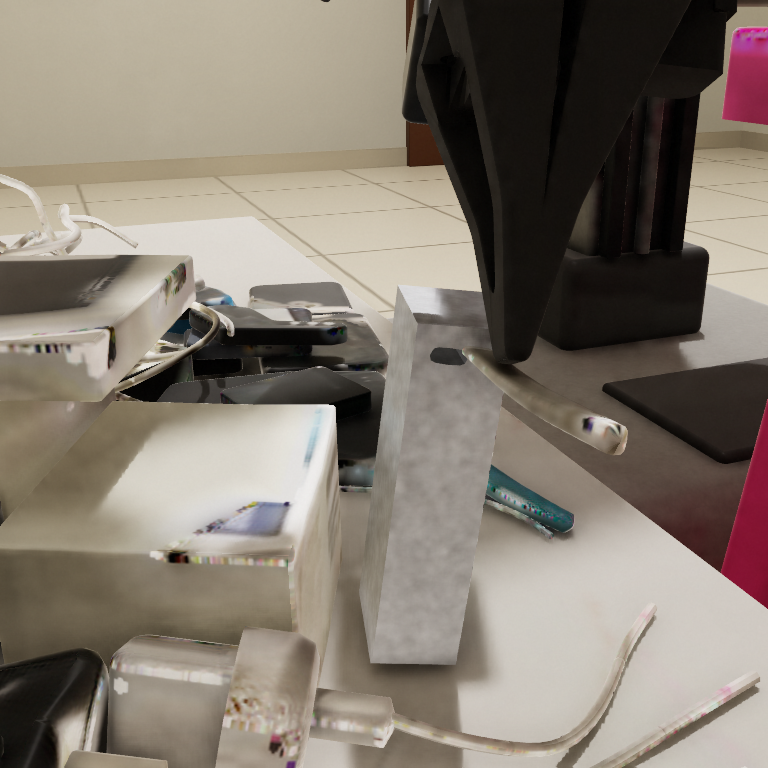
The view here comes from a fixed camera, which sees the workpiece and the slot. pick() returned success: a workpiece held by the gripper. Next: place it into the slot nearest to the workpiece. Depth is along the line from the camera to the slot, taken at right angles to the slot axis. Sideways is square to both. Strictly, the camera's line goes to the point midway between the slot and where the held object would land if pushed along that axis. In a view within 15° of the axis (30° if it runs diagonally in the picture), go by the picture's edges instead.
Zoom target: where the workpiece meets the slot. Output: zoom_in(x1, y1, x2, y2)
zoom_in(410, 280, 580, 450)
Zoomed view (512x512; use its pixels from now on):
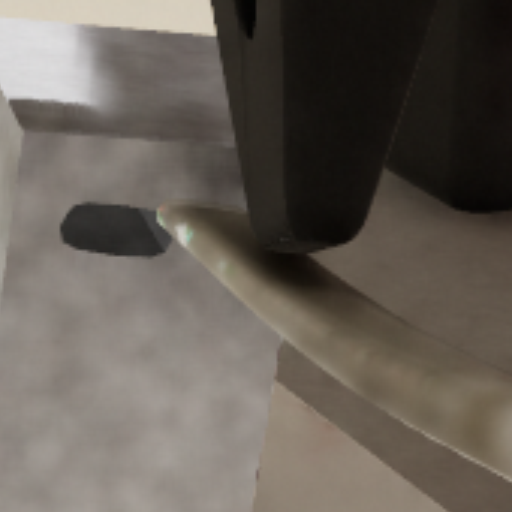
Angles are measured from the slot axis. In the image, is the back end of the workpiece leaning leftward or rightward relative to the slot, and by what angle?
Rightward, 8°
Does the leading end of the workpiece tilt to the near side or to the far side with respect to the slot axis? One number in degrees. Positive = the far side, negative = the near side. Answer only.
5
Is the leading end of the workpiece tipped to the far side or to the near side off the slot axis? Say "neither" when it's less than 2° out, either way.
Far side
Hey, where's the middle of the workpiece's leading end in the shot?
(200, 216)
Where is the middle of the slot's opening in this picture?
(116, 230)
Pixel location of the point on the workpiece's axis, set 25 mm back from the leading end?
(302, 282)
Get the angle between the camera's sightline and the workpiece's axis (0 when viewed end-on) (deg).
20°
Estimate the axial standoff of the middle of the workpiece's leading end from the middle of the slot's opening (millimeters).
2 mm
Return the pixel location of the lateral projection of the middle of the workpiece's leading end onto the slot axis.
(121, 239)
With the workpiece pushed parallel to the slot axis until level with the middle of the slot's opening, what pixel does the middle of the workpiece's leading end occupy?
(195, 207)
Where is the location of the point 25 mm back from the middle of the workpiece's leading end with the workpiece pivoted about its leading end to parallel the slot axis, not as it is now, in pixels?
(276, 331)
